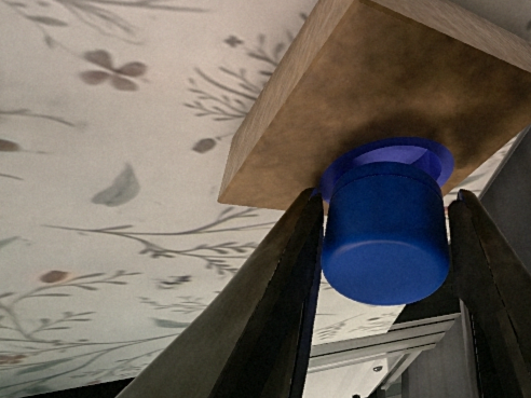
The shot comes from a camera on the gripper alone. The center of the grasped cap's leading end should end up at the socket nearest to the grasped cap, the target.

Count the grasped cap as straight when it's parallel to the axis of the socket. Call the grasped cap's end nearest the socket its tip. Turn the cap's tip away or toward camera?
toward

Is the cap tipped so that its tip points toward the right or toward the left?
Its tip points toward the right.

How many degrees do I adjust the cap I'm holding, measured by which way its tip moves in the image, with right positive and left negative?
-10°

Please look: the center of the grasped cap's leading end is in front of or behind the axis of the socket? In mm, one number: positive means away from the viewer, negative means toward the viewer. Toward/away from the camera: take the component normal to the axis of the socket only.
-1.7

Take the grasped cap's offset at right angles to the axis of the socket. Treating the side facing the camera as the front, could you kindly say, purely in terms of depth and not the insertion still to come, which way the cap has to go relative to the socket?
Toward the back

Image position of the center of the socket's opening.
(388, 178)

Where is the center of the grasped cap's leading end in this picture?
(386, 200)

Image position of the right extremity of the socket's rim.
(441, 167)

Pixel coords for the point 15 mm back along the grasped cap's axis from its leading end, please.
(385, 262)

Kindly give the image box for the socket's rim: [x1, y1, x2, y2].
[332, 145, 441, 207]

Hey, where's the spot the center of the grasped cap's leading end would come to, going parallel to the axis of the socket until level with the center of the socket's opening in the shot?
(383, 176)
